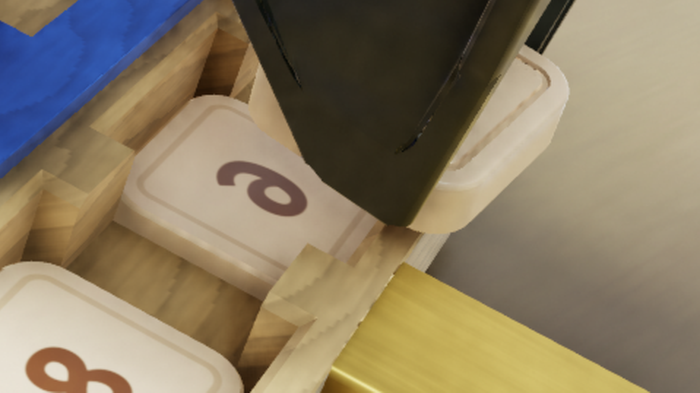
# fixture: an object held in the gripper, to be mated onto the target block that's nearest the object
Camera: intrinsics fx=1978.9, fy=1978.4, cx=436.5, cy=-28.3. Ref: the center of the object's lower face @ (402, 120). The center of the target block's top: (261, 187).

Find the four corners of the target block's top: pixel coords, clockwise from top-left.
(95, 187), (206, 79), (413, 187), (324, 310)

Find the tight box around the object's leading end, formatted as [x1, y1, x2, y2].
[227, 4, 568, 253]

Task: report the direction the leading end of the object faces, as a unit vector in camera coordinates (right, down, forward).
[-0.25, 0.77, 0.59]

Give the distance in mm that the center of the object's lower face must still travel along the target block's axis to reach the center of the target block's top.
14.6 mm

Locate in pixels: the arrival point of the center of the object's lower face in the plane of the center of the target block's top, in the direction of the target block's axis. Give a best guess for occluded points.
(360, 220)

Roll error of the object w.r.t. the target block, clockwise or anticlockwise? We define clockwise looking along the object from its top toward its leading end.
clockwise

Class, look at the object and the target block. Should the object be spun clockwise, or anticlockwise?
anticlockwise

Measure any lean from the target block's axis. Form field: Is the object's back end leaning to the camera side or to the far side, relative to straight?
The back end leans 8° to the camera side.

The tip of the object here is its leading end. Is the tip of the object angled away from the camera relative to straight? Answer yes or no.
yes

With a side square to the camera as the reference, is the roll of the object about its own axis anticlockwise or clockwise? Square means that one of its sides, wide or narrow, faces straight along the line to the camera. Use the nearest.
clockwise
